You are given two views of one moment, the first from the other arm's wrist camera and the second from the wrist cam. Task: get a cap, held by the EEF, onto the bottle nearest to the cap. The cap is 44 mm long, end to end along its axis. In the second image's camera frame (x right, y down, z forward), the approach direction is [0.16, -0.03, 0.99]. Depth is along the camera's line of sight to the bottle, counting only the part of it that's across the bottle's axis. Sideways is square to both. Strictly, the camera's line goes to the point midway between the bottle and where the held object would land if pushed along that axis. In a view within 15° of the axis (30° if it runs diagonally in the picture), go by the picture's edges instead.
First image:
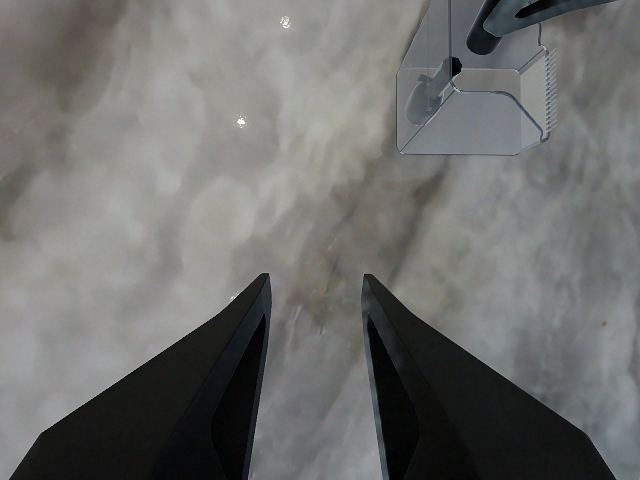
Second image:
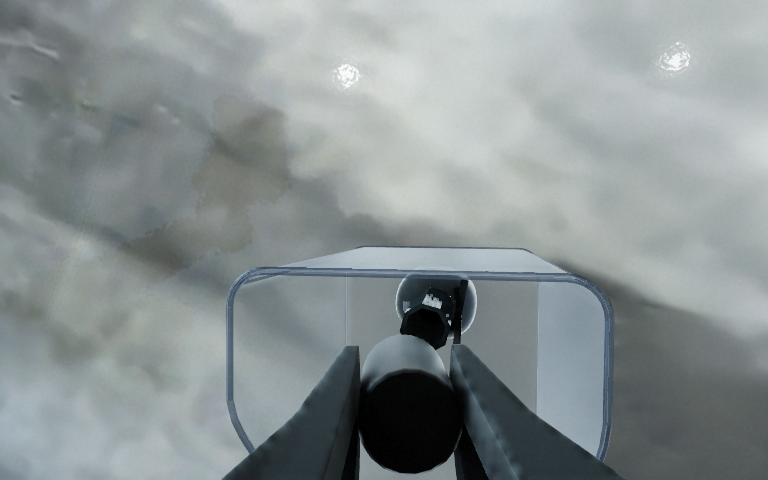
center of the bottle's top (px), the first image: x=451, y=66
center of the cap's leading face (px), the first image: x=482, y=41
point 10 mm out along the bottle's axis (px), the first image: x=458, y=58
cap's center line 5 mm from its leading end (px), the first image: x=485, y=35
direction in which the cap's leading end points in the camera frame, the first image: [0.08, 0.18, 0.98]
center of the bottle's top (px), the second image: x=424, y=328
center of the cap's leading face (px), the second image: x=403, y=374
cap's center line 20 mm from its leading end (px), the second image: x=405, y=392
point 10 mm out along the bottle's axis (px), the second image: x=421, y=335
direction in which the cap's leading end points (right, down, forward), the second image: [0.01, 0.06, 1.00]
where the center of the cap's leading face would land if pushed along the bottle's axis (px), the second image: x=416, y=345
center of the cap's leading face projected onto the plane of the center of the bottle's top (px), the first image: x=459, y=69
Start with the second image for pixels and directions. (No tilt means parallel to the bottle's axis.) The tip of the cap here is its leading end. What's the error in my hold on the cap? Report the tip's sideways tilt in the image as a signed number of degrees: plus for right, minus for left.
-9°
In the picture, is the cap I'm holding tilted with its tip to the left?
Yes
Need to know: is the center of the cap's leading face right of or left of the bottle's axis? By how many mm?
2.7 mm left
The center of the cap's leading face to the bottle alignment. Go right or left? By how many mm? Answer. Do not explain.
2.7 mm right
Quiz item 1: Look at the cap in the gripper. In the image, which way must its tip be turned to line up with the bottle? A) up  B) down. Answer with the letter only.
A
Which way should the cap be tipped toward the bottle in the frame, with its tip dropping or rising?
rising
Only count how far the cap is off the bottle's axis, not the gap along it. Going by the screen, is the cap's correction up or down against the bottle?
The correction is up on the screen.
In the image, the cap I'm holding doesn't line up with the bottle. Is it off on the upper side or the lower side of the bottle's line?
lower
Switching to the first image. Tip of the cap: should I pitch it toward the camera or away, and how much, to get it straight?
Away, 4°
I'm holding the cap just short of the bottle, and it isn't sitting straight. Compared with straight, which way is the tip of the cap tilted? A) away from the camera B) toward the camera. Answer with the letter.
B
